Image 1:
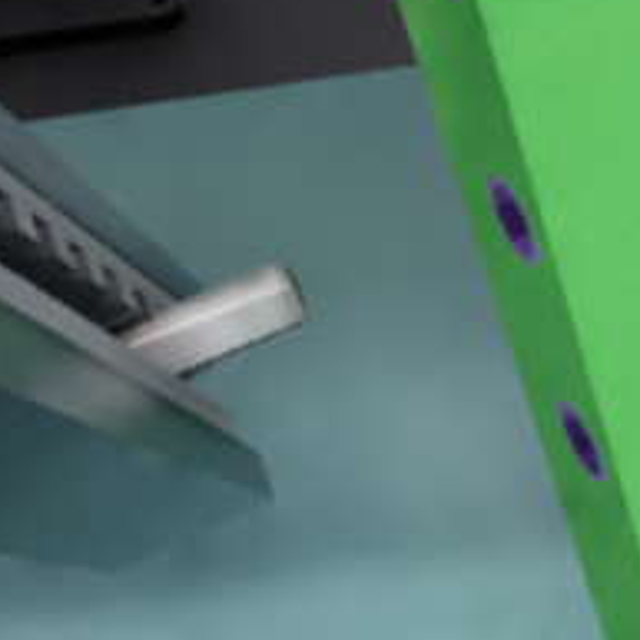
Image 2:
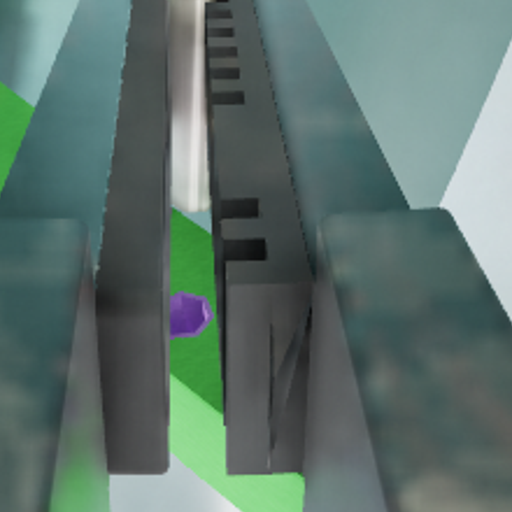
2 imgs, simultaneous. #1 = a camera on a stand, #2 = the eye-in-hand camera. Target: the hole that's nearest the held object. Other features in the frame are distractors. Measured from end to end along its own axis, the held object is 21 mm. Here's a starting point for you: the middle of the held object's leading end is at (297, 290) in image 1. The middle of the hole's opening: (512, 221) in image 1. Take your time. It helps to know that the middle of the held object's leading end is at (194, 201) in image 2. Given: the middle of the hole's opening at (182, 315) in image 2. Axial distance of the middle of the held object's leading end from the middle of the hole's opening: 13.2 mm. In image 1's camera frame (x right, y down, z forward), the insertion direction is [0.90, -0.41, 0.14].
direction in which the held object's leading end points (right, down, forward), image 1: [0.92, -0.39, -0.06]
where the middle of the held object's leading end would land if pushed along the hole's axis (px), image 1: (490, 203)
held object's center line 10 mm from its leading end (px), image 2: (193, 105)
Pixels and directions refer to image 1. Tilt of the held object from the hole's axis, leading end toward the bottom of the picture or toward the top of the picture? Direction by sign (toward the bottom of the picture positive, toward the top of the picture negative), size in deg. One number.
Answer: 1
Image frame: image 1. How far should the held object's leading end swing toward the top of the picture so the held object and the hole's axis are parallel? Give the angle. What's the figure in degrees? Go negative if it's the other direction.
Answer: 1
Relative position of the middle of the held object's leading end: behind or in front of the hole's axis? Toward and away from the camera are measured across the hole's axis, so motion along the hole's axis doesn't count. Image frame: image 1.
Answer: behind
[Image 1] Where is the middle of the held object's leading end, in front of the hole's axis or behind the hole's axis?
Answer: behind
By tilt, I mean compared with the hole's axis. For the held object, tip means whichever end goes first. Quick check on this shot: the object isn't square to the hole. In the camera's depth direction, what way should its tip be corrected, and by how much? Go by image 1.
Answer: Away from the camera, 11°
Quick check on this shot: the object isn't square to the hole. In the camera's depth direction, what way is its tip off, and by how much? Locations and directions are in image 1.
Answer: Toward the camera, 11°
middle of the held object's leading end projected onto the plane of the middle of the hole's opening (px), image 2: (208, 295)
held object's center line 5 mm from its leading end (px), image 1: (222, 322)
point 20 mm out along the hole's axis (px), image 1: (205, 361)
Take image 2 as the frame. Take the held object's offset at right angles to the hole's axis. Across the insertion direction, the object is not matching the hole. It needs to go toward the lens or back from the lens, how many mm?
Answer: Toward the lens, 2.0 mm.
